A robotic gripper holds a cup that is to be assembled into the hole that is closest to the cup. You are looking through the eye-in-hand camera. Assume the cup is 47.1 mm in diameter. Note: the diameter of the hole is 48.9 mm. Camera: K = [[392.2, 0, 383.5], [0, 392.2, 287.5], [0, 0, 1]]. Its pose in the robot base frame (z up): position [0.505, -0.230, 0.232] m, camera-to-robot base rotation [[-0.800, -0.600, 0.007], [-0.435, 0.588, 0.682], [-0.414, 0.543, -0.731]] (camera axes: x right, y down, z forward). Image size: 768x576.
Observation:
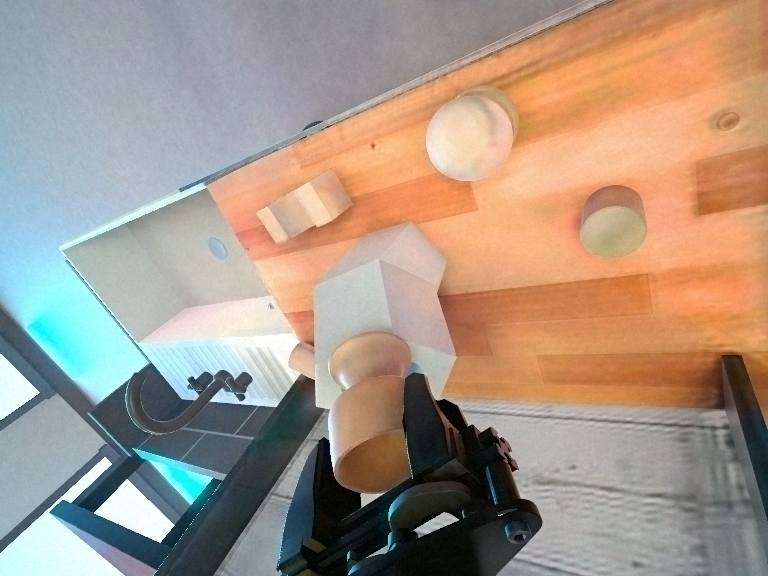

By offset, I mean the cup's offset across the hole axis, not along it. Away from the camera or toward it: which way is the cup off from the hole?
toward
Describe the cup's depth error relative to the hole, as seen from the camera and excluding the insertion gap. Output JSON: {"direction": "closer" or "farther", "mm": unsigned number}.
{"direction": "closer", "mm": 30}
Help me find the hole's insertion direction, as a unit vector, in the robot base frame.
[0.54, 0.11, -0.83]
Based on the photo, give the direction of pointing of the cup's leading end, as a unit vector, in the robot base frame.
[0.50, 0.28, -0.82]
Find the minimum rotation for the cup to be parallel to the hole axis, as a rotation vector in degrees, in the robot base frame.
[-8, -2, -6]
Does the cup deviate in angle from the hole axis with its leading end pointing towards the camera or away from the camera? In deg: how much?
9 deg away
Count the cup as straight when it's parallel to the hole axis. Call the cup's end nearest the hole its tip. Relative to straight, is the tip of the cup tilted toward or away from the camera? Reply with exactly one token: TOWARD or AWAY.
AWAY
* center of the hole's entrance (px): x=383, y=383
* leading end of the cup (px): x=370, y=361
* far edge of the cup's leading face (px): x=374, y=388
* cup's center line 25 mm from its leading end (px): x=378, y=401
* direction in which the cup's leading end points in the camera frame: [-0.18, -0.58, 0.79]
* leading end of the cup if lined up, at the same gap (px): x=384, y=389
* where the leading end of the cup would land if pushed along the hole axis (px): x=369, y=355
